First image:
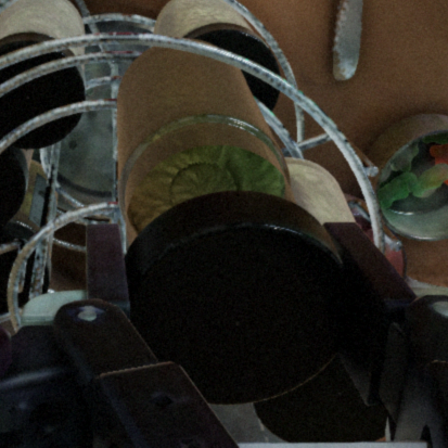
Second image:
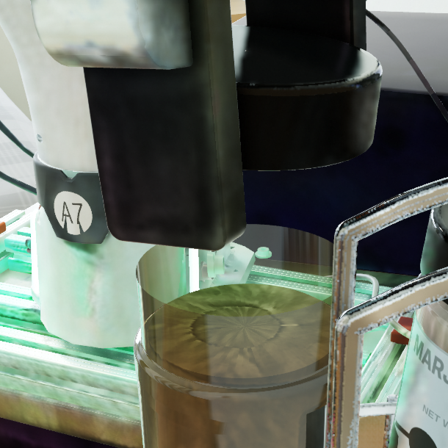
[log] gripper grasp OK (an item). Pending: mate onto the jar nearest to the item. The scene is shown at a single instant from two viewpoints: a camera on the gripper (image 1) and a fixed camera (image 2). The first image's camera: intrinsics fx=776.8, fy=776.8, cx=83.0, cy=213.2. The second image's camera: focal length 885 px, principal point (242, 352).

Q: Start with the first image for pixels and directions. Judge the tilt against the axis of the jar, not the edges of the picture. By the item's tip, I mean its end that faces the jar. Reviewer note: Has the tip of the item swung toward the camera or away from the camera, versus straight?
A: The tip has swung 5° toward the camera.
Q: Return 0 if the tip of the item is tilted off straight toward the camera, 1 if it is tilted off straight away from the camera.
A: 0
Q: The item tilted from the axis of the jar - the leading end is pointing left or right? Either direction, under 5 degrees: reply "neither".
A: neither
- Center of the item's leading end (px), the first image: (226, 284)
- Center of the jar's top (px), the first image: (205, 199)
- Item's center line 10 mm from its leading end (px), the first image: (235, 315)
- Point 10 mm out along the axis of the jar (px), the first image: (209, 217)
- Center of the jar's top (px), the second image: (244, 325)
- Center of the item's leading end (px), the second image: (242, 126)
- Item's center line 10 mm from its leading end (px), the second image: (246, 66)
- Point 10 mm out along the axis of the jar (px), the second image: (243, 279)
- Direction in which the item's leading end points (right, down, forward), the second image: [-0.07, 0.85, 0.51]
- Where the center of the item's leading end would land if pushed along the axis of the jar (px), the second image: (246, 326)
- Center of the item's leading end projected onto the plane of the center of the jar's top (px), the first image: (205, 200)
